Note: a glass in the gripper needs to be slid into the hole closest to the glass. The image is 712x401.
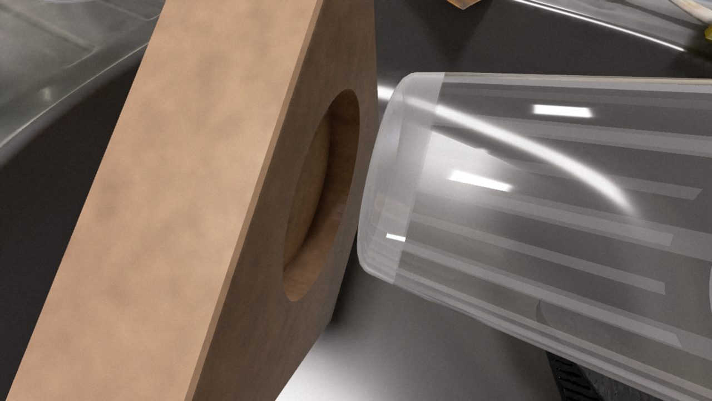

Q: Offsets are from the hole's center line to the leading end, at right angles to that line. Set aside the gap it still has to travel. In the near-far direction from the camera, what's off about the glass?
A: It's too far from the camera.
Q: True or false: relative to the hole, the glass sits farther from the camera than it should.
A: True
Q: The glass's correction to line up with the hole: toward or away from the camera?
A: Toward
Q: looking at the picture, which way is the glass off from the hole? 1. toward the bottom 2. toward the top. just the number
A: 2
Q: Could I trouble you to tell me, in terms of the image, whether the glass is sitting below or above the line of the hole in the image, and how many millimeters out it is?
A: Above, 11.3 mm
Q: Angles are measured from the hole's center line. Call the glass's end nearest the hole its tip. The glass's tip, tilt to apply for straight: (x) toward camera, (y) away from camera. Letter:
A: x
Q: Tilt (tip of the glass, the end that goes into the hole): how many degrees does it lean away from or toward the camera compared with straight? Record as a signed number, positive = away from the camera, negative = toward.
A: 4°
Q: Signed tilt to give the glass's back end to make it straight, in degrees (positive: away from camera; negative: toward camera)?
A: +4°
